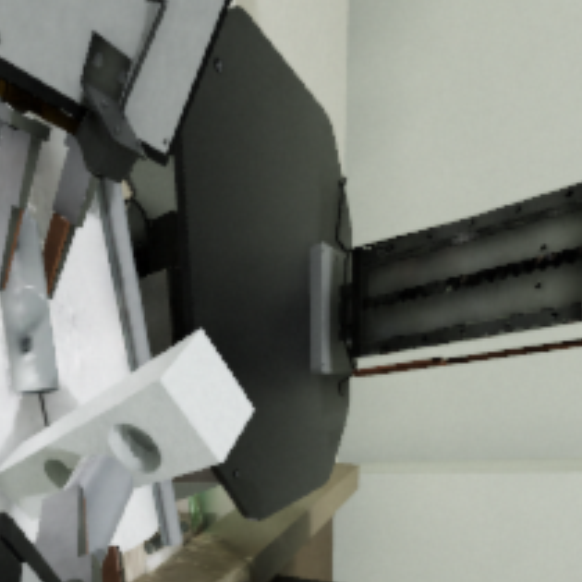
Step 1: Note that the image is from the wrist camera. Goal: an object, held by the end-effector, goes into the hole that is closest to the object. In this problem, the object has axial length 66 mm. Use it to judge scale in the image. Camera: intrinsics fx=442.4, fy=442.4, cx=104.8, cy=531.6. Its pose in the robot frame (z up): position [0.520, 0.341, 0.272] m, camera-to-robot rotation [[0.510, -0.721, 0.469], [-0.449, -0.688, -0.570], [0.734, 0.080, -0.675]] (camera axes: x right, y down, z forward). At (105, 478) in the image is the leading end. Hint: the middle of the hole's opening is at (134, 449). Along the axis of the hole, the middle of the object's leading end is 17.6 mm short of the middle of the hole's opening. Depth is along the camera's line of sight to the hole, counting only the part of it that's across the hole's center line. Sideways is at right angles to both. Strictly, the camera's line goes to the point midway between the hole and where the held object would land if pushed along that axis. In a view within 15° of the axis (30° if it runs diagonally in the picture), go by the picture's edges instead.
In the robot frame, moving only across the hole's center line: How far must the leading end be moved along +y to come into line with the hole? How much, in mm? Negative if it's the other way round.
3
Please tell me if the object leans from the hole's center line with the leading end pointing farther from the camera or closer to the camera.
Farther
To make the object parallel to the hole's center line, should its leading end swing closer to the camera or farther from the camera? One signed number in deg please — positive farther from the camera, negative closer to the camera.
-13
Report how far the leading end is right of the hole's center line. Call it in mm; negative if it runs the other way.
-2
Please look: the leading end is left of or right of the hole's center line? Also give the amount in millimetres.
Left, 2 mm
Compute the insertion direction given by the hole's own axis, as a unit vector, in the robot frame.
[1.00, 0.00, 0.00]
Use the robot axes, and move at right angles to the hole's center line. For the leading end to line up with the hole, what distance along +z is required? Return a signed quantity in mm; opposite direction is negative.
7
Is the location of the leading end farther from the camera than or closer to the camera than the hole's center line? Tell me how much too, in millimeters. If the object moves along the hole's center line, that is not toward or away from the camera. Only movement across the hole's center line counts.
Farther, 7 mm
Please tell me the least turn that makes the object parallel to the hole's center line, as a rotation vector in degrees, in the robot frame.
[0, -15, 1]
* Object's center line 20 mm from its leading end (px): (91, 507)
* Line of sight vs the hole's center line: 51°
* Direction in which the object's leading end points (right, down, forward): [0.30, -0.71, 0.64]
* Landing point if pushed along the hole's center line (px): (124, 453)
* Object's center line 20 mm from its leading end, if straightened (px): (82, 508)
